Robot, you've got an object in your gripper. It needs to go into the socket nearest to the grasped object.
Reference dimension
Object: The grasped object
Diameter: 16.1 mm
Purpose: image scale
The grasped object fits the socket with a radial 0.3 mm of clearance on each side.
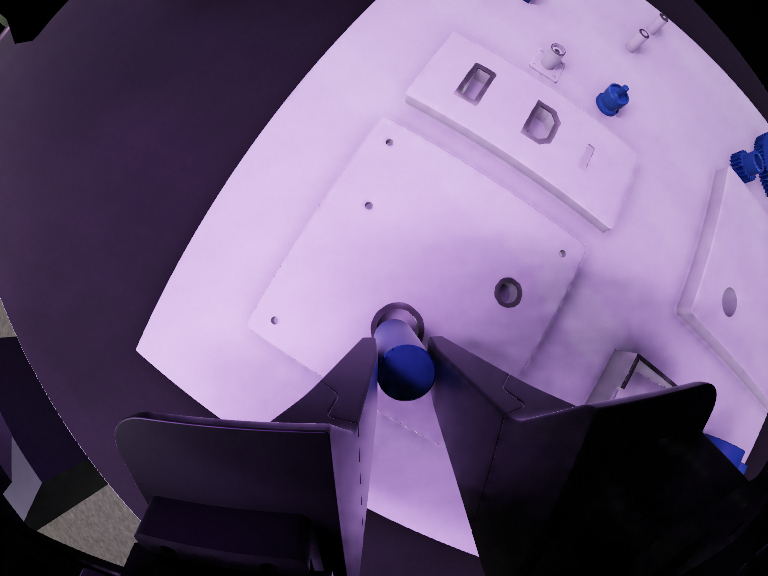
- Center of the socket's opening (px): (397, 330)
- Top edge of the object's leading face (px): (394, 318)
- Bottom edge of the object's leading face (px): (393, 358)
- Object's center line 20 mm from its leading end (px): (398, 349)
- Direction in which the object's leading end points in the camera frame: [-0.05, -0.05, 1.00]
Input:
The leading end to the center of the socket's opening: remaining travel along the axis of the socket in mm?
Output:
Hard to tell from nearly end-on: roughly 0 to 14 mm. A look from the side would settle it.
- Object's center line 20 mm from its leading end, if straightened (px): (396, 344)
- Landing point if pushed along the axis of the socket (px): (393, 338)
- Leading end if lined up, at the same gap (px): (397, 330)
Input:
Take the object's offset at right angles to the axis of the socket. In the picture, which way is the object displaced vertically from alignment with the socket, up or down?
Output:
Down
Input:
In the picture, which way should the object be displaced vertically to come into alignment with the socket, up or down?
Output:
Up
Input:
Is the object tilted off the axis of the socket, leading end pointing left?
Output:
Yes
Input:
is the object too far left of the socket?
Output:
yes
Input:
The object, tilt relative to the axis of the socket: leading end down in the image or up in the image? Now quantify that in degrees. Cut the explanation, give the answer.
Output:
5.4 degrees up
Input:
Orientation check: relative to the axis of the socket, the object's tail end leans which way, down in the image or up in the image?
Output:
Down
